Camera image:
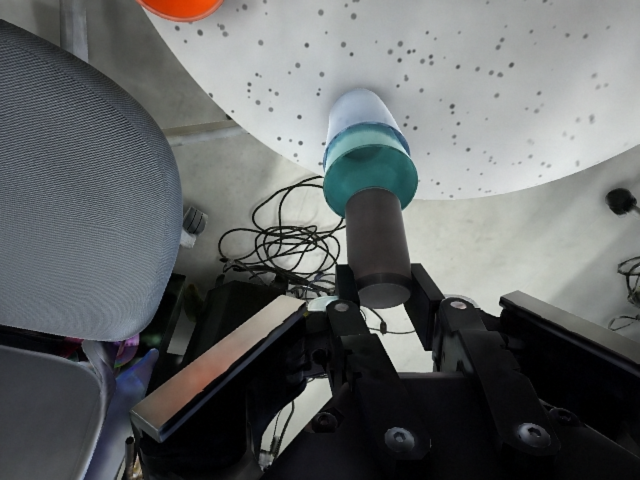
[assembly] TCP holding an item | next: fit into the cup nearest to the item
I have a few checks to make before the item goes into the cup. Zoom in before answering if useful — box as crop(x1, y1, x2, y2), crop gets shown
crop(260, 130, 500, 370)
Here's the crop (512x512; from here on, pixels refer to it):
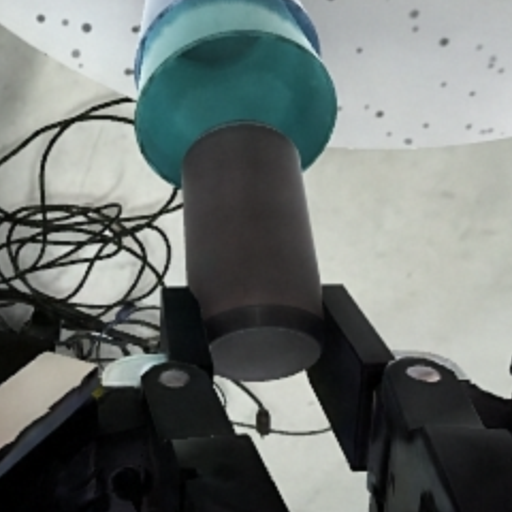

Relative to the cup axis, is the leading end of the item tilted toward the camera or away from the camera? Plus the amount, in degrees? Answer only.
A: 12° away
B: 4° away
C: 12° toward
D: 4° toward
C

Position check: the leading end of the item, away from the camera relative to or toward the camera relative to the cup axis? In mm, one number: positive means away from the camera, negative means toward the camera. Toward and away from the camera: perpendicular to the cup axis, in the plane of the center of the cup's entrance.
6.4

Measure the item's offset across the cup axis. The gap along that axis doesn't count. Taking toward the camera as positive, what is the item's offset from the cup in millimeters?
-6.4 mm

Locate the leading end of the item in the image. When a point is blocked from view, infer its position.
[238, 154]

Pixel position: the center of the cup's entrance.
[235, 122]

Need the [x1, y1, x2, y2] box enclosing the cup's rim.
[139, 34, 331, 196]

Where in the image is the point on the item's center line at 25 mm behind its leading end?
[247, 238]

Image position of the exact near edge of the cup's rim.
[218, 36]

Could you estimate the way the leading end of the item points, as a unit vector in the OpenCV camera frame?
[0.00, -0.80, 0.60]

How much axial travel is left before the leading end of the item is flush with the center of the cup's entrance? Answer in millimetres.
4.4 mm

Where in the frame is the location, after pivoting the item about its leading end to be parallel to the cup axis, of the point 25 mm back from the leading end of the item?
[251, 221]

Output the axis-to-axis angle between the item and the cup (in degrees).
13
